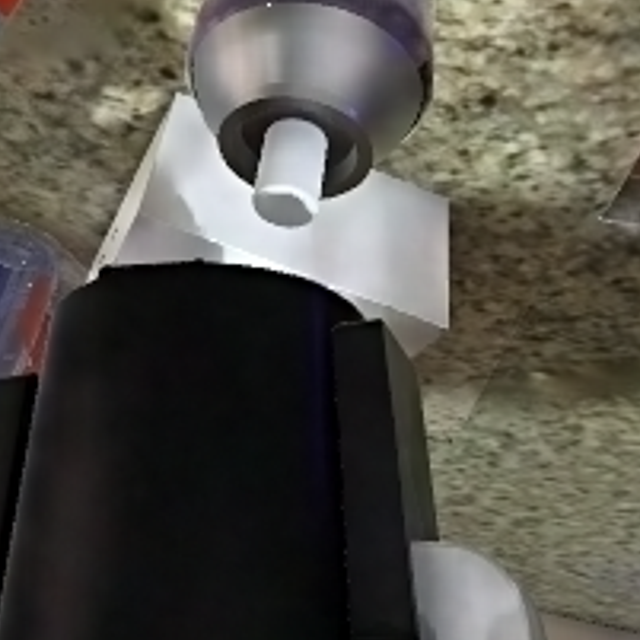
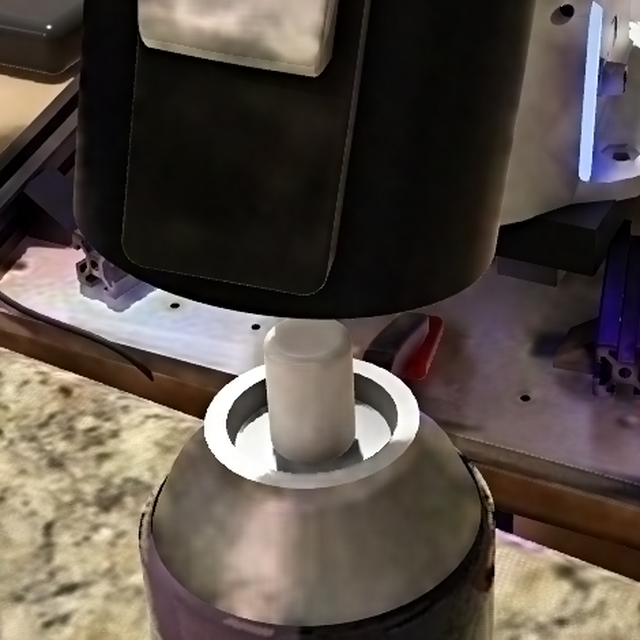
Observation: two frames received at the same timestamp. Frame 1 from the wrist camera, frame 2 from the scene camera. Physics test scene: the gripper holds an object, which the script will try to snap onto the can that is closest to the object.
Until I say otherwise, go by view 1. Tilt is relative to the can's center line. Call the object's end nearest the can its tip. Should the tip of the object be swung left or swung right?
It should be swung right.

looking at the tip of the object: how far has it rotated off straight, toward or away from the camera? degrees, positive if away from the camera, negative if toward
-4°

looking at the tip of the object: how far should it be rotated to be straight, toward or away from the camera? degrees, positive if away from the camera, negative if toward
+4°

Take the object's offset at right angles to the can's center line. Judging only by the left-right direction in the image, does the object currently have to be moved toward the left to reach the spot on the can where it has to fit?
No

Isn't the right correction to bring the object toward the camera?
Yes

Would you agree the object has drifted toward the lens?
No

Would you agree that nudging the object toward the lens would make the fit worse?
No
